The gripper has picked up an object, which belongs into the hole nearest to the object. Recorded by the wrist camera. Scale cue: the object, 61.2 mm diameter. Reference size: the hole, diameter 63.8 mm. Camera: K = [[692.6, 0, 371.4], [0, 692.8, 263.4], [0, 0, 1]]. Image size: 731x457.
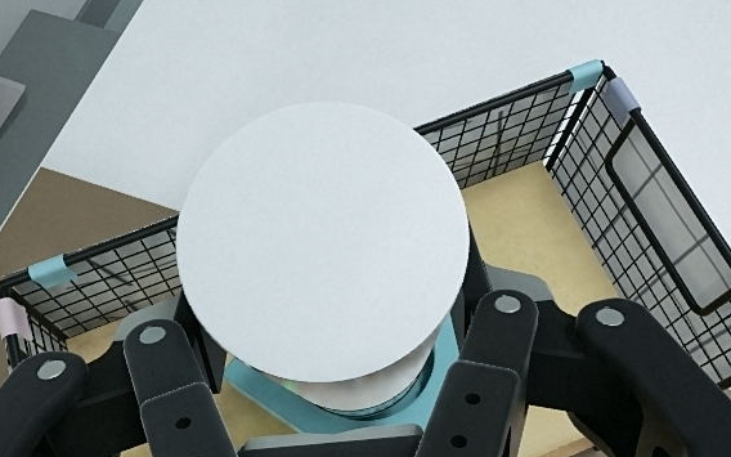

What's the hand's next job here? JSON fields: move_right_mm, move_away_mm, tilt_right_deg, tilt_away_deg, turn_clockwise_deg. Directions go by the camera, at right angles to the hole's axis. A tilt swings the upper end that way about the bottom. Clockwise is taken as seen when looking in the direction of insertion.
{"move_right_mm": 4.0, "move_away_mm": 0.4, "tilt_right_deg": 0, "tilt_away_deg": 9, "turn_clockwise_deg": 0}
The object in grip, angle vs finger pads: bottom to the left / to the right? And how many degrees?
0°
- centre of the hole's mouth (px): (365, 350)
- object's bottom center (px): (355, 347)
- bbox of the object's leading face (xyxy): [287, 280, 424, 417]
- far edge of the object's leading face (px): (341, 281)
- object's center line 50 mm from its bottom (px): (350, 331)
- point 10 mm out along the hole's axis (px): (364, 344)
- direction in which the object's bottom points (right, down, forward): [0.01, 0.24, 0.97]
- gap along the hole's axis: 10.5 mm
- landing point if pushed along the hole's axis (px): (357, 353)
